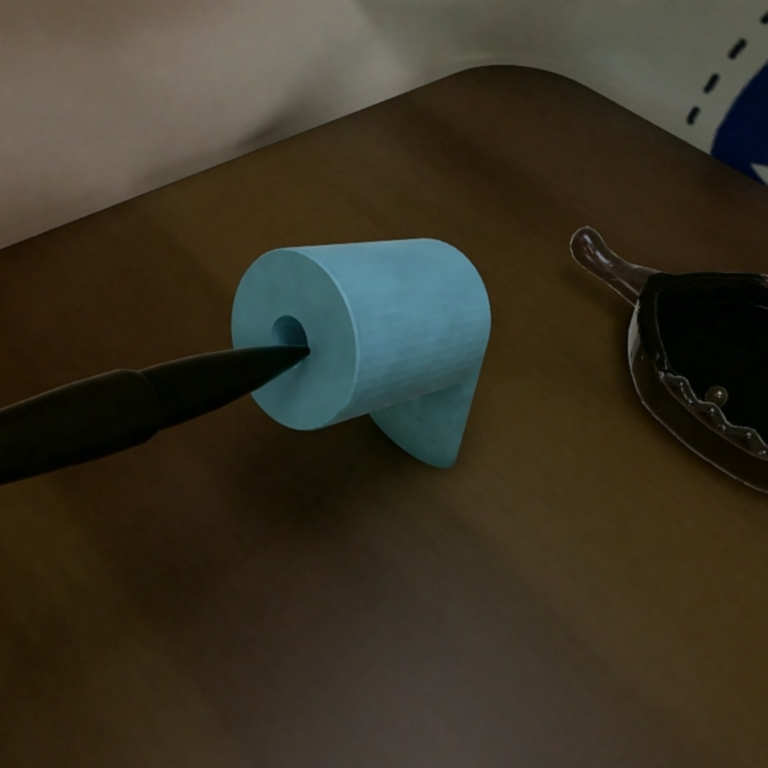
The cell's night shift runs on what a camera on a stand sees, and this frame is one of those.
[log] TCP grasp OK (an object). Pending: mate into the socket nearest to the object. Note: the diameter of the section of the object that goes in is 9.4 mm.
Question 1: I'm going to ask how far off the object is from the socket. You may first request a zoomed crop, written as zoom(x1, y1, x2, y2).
zoom(90, 200, 340, 450)
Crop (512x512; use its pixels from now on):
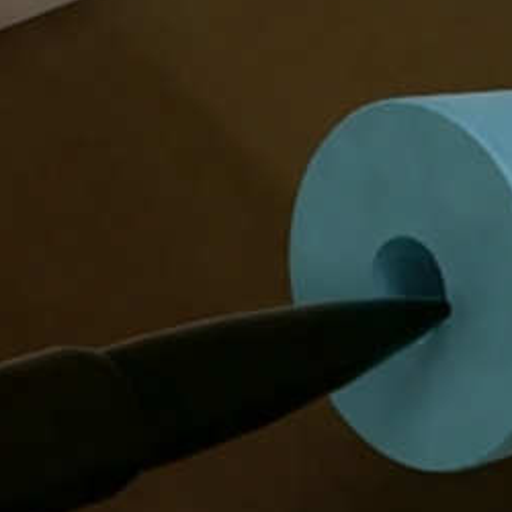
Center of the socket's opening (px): (407, 290)
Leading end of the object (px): (447, 307)
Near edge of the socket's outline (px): (444, 282)
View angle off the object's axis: 45 deg
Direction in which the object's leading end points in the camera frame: [0.60, -0.25, 0.76]
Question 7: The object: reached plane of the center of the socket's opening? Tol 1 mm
Yes
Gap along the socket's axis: 0.4 mm
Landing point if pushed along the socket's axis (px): (451, 306)
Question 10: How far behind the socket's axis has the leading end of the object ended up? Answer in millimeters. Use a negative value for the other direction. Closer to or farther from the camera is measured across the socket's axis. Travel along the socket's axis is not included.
-5.4
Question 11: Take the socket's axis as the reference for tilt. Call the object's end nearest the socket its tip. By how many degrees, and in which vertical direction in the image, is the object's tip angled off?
4° up
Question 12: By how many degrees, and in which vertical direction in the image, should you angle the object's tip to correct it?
4° down
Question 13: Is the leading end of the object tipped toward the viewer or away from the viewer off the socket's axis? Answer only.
Away
